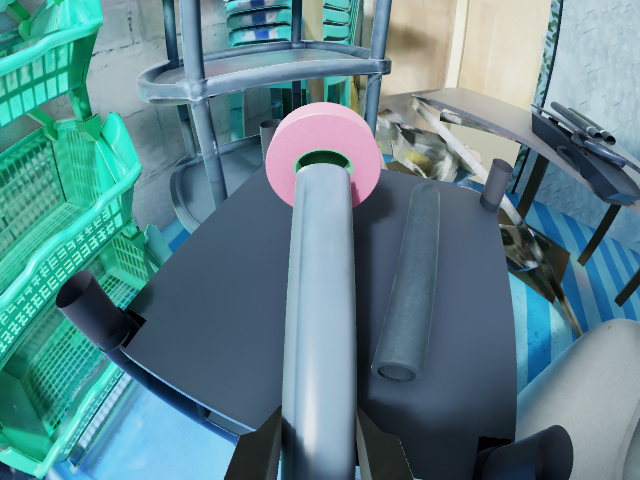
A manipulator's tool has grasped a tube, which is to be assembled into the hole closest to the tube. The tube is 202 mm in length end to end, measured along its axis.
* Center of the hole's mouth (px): (323, 168)
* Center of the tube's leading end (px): (323, 176)
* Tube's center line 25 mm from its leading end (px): (322, 209)
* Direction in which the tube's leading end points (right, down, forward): [0.02, -0.87, 0.49]
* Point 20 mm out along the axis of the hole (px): (323, 185)
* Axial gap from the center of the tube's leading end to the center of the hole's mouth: 6.5 mm
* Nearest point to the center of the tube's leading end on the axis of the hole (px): (323, 173)
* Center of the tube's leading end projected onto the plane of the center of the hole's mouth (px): (323, 171)
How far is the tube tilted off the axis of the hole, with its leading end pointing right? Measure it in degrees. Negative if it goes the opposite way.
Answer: 0
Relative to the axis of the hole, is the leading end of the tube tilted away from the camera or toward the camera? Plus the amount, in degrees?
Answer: Toward, 19 deg
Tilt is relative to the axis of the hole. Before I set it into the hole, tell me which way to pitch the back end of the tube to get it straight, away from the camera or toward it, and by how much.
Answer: Toward the camera by 19°
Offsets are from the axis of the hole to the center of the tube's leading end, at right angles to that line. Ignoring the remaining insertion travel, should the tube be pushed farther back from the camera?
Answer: No.
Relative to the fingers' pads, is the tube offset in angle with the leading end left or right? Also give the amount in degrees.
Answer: Right, 1 deg
